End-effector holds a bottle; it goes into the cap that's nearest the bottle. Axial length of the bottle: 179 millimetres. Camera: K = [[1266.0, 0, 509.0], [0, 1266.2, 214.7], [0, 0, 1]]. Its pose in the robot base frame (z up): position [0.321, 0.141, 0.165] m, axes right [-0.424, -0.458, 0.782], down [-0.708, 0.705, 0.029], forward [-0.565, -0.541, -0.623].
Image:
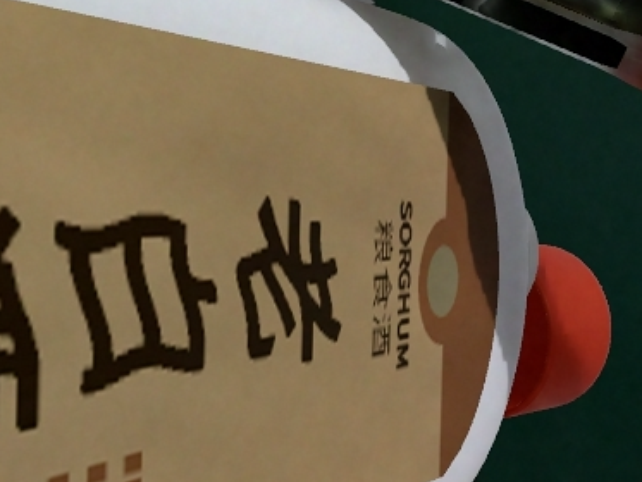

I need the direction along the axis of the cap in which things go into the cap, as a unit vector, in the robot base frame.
[-0.71, -0.71, 0.00]

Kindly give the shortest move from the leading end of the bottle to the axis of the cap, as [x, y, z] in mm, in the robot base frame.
[-9.8, 9.8, -5.4]

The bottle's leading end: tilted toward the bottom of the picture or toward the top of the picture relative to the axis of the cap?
up

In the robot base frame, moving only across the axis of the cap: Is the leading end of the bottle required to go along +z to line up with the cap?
no

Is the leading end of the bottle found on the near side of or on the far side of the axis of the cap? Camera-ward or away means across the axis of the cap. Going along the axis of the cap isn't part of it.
near side

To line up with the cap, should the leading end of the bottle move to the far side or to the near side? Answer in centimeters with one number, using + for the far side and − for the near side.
0.71

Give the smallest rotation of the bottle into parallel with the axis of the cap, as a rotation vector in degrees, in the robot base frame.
[-13, 13, 0]

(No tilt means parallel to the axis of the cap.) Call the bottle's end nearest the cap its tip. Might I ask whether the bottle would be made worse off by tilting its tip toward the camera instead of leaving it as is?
No

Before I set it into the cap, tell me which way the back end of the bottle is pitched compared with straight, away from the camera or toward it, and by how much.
Toward the camera by 18°
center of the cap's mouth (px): (483, 332)
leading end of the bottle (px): (469, 252)
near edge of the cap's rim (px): (547, 329)
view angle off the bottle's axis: 22 degrees
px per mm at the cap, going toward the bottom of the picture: 6.0
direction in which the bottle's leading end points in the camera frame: [0.34, 0.00, 0.94]
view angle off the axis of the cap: 40 degrees
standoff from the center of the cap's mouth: 1.04 cm
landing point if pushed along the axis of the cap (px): (510, 250)
